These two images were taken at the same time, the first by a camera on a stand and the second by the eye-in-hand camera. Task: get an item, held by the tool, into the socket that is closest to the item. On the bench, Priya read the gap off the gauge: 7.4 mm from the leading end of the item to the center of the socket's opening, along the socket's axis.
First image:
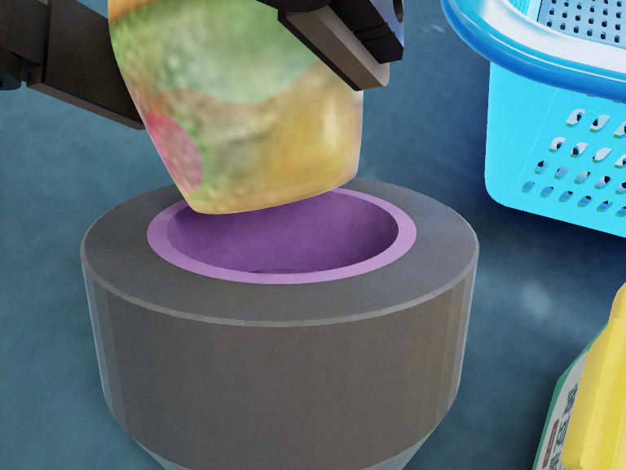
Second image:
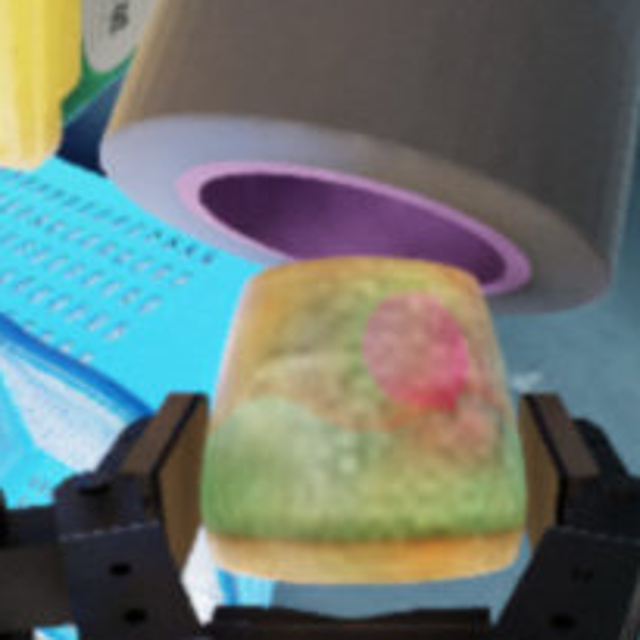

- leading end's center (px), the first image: x=275, y=190
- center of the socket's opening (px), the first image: x=283, y=222
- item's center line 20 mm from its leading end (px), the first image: x=258, y=114
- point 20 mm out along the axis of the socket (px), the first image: x=282, y=147
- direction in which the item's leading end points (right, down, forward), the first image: [0.20, 0.94, 0.26]
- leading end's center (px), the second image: x=361, y=282
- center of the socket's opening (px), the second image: x=350, y=238
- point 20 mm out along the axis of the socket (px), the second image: x=324, y=339
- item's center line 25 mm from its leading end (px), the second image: x=362, y=414
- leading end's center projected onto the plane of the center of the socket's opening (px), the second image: x=370, y=246
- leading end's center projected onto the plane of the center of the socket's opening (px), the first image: x=275, y=216

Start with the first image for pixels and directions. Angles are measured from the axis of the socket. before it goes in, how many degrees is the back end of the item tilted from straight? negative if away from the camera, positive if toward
-8°

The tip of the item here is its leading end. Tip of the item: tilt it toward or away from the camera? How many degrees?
Away, 8°

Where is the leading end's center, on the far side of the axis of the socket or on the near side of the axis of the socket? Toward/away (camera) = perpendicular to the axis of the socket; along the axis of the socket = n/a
far side

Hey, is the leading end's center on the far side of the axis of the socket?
yes
